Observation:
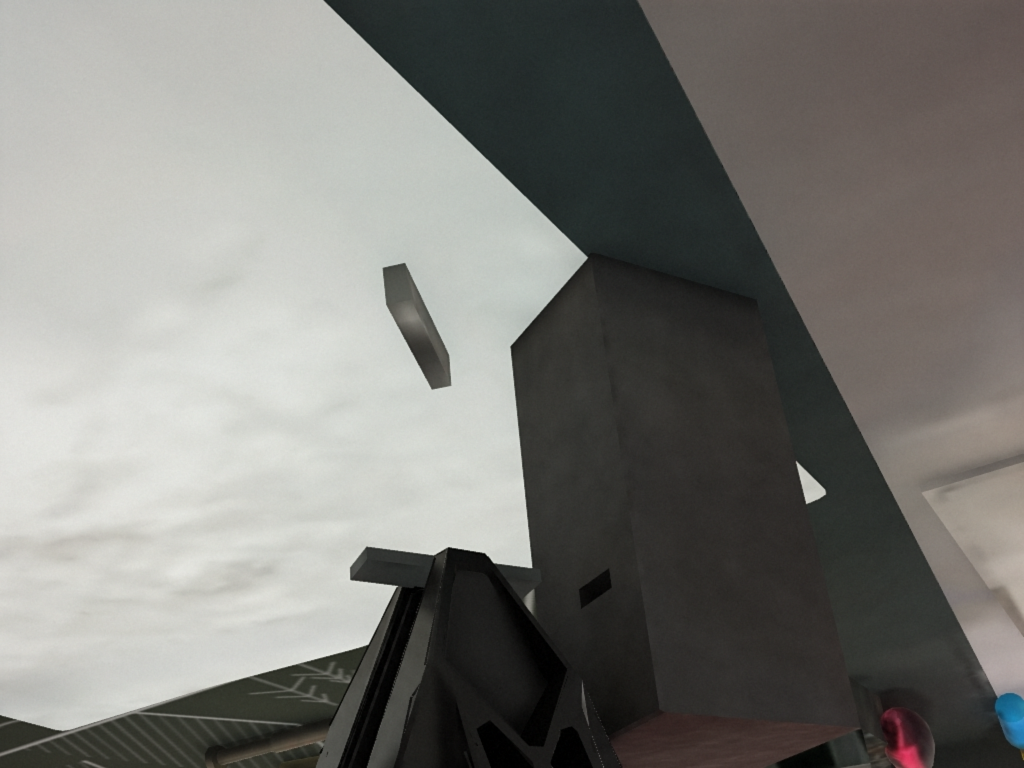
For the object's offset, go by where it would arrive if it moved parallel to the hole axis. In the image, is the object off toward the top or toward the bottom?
Bottom
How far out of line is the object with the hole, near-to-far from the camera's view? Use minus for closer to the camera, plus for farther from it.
+5.9 mm
